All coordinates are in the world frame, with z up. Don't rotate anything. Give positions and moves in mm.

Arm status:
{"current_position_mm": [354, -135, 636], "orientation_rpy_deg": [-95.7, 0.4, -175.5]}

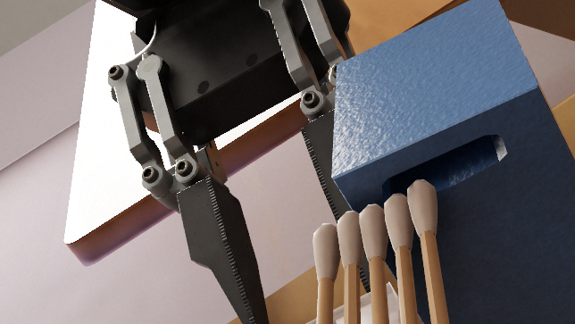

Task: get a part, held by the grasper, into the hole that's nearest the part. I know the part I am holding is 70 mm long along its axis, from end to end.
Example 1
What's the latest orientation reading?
[-95.7, 0.4, -175.5]
